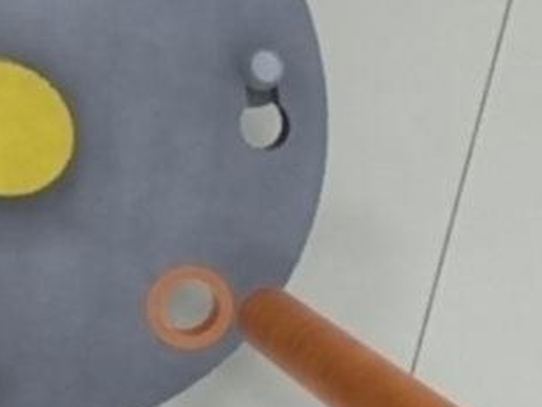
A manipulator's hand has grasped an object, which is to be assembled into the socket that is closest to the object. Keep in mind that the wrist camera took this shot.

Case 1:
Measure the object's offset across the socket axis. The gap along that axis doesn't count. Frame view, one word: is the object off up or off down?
up
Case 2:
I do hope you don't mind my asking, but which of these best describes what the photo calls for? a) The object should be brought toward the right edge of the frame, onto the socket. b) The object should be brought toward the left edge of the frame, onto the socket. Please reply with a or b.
b
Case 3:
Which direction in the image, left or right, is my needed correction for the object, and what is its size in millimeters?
Left, 4 mm
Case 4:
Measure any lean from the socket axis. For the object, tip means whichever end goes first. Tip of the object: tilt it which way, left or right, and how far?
5° to the right
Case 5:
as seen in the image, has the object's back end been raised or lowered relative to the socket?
it's been lowered.
